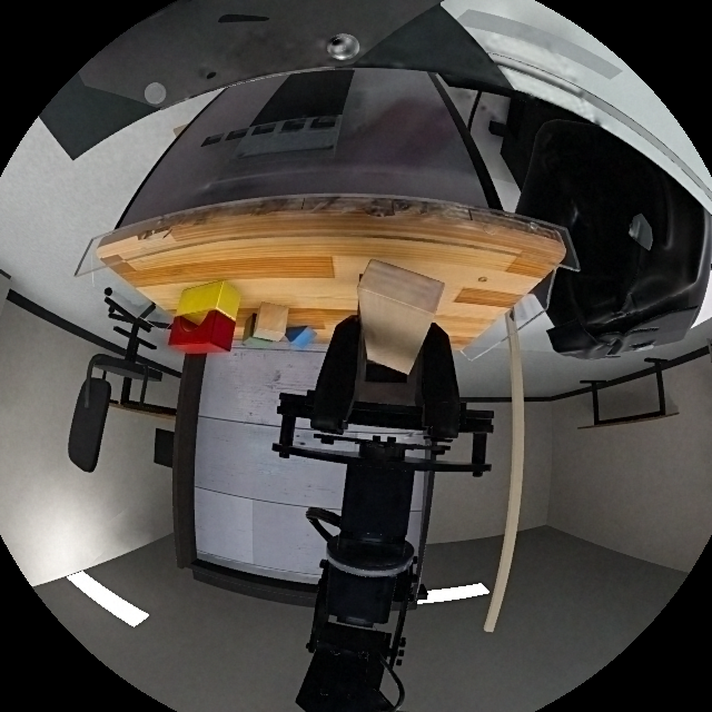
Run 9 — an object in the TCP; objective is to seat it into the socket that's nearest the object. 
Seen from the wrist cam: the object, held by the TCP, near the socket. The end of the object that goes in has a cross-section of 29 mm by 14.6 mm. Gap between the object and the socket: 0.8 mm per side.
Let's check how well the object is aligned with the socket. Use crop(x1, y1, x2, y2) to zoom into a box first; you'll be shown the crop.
crop(310, 260, 460, 410)
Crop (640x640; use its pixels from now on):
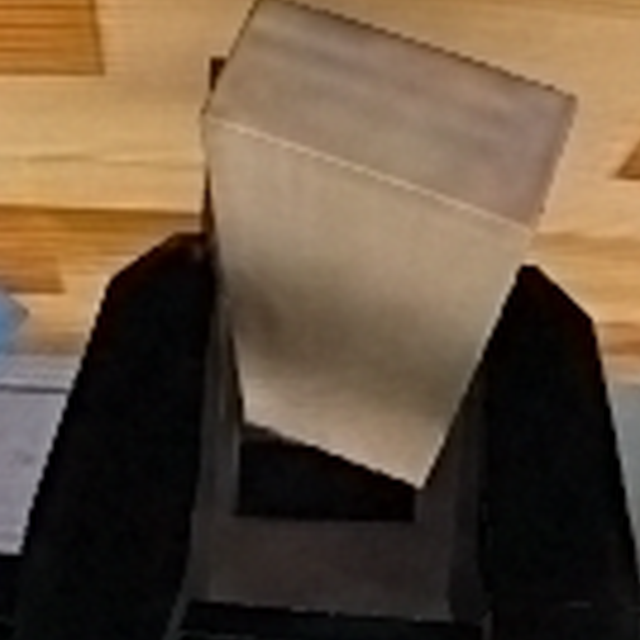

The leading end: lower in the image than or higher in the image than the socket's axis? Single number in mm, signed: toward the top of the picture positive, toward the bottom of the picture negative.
6.7

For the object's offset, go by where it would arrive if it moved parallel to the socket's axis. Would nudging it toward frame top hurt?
Yes

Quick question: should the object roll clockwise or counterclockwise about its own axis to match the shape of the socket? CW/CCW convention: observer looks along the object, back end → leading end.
Counterclockwise

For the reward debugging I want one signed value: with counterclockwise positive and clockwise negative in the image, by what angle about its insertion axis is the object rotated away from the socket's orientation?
-21°

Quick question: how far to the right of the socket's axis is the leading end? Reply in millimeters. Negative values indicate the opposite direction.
3.4

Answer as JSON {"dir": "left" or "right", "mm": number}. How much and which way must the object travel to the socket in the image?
{"dir": "left", "mm": 3.4}

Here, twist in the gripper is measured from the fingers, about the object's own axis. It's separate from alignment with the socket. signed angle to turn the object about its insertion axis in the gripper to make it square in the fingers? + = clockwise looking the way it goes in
-17°

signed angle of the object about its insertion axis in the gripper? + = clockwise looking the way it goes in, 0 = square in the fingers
+17°

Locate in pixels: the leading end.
(349, 412)

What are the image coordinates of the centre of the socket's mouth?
(327, 470)

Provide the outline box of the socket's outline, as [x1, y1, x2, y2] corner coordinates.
[229, 419, 422, 522]

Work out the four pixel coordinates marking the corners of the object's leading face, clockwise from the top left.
(279, 338), (454, 404), (421, 489), (244, 420)

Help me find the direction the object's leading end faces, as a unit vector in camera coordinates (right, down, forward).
[0.09, 0.27, 0.96]

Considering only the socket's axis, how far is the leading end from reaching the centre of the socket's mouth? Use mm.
Unclear when looking along the axis: probably 7 to 26 mm. A side view would help.

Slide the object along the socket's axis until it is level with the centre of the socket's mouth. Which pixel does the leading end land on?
(347, 429)

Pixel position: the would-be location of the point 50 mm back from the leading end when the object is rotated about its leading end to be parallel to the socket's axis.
(364, 294)

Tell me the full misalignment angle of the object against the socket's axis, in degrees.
0 deg
